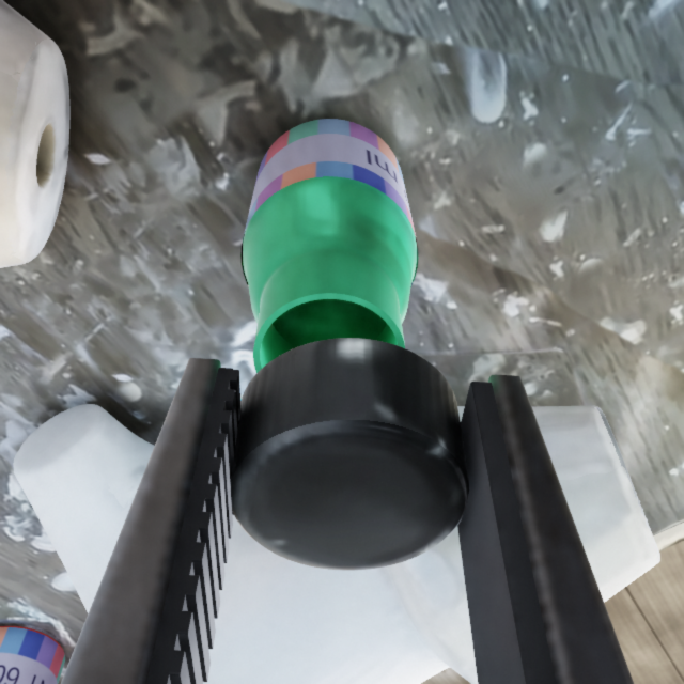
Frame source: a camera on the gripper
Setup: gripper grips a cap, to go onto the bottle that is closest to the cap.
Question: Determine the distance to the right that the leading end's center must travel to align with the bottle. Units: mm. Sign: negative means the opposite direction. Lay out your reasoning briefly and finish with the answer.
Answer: Leading end at (348, 419), bottle at (329, 358)
Gap along the axis ≈ 17.2 mm
Pushed straight on, it lands at (346, 357)
Its miss has a component of 16.9 px to the right
Scale that way ≈ 5.44 px/mm
Offset = 16.9 / 5.44 = 3.1 mm
Answer: -3.1
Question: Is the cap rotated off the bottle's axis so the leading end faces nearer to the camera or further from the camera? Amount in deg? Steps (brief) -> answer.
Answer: Leading end at (348, 419)
10 mm back along its center line: (349, 467)
If it were straight, that would be at (349, 463)
The difference has a component of 4.4 px further from the camera
At about 4.72 px/mm, that's 4.4 / 4.72 = 0.9 mm
Its tail end leans asin(0.9 / 10) = 5° that way, so its leading end points nearer to the camera
Answer: Nearer, 5°
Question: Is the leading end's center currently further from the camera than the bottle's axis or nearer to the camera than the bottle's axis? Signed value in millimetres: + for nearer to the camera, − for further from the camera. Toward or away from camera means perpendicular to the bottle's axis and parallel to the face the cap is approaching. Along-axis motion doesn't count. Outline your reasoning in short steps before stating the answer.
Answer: Leading end at (348, 419), bottle at (329, 358)
Gap along the axis ≈ 17.2 mm
Pushed straight on, it lands at (346, 357)
Its miss has a component of 0.5 px nearer to the camera
Scale that way ≈ 4.39 px/mm
Offset = 0.5 / 4.39 = 0.1 mm
Answer: +0.1
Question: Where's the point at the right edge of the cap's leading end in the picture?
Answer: (457, 419)
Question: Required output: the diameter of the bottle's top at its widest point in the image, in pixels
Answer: 153 px
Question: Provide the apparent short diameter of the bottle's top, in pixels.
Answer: 123 px
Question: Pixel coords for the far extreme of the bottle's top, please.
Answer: (331, 417)
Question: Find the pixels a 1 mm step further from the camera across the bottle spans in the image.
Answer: 4.4
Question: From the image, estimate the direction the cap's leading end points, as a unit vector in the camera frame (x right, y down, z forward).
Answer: [0.00, -0.65, 0.76]
